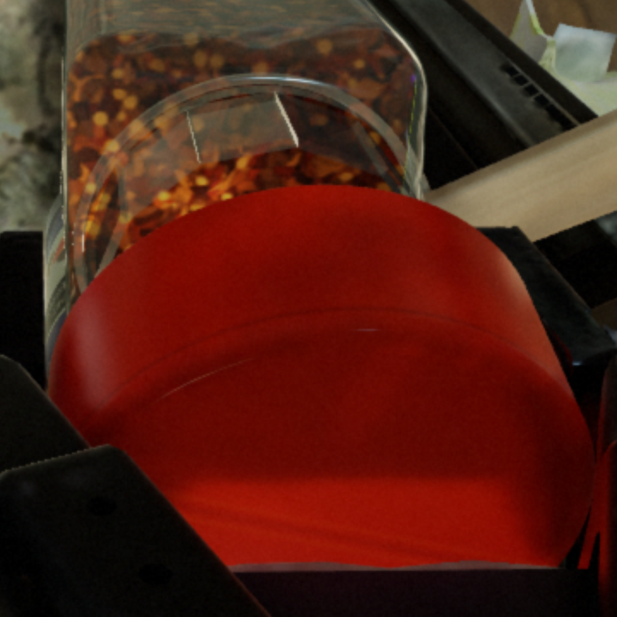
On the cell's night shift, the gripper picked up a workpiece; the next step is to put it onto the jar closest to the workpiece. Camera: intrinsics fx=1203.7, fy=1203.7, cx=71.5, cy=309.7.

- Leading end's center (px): [288, 383]
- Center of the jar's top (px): [268, 308]
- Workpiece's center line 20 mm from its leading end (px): [315, 516]
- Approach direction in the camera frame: [0.00, -0.48, 0.88]
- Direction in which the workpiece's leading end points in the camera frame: [-0.01, -0.65, 0.76]

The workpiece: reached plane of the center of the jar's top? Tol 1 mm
No
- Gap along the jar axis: 28.2 mm
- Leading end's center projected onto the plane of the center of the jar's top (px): [255, 275]
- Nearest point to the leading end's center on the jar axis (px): [302, 420]

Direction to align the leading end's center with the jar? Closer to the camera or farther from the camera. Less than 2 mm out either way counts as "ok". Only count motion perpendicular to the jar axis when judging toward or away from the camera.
Farther

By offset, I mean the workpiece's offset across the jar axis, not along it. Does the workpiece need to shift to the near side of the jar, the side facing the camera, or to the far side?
far

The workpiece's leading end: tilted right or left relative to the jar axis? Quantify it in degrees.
Right, 4°

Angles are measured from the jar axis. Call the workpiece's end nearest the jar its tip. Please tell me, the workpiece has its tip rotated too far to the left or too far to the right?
Too far to the right.

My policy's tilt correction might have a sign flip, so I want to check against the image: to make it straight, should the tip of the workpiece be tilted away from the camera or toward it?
The tip should be tilted away from the camera.
